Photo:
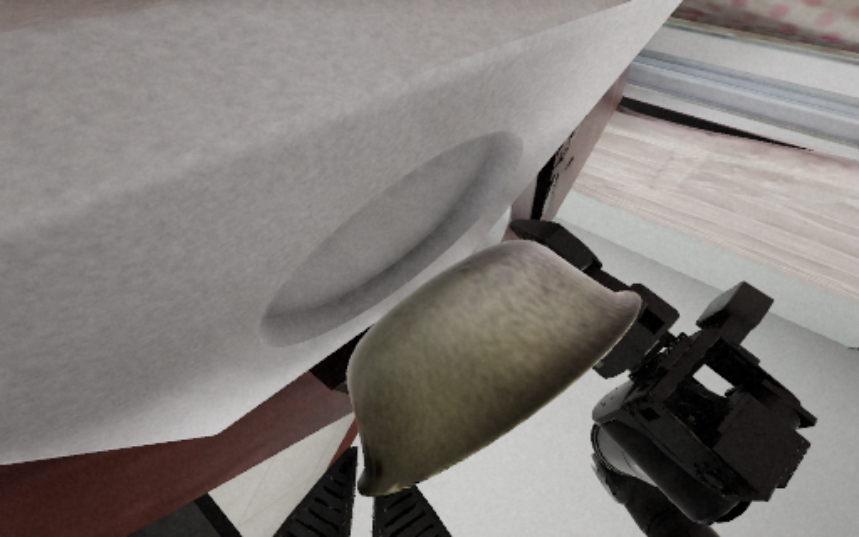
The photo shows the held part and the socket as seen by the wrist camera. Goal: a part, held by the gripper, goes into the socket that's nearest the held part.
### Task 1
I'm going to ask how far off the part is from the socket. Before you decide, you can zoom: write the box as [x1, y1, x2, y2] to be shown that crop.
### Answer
[140, 0, 670, 530]
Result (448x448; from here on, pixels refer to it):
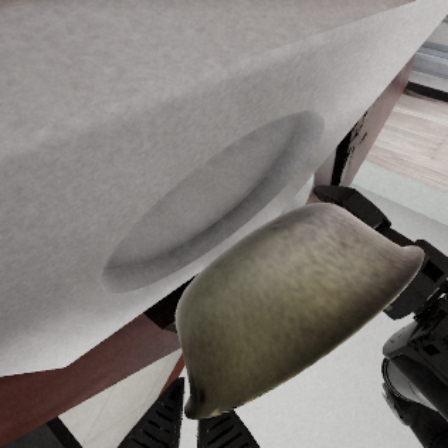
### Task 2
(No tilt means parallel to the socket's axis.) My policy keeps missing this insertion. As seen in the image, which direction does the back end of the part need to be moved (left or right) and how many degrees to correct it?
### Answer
Right, 4 degrees
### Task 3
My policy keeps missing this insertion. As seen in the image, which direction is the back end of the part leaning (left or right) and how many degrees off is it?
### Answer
Left, 4 degrees
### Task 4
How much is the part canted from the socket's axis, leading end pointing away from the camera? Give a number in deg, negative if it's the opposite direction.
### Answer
1
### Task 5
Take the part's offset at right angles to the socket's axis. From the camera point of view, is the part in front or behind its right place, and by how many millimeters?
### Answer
Behind, 32 mm
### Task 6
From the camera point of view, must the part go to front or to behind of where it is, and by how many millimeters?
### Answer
To front, 32 mm
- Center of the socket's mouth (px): (224, 213)
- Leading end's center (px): (246, 244)
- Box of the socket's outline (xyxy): [101, 111, 324, 293]
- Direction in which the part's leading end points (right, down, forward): [-0.56, -0.81, 0.18]
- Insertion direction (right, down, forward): [-0.62, -0.77, 0.16]
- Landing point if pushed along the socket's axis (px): (233, 228)
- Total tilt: 4 degrees
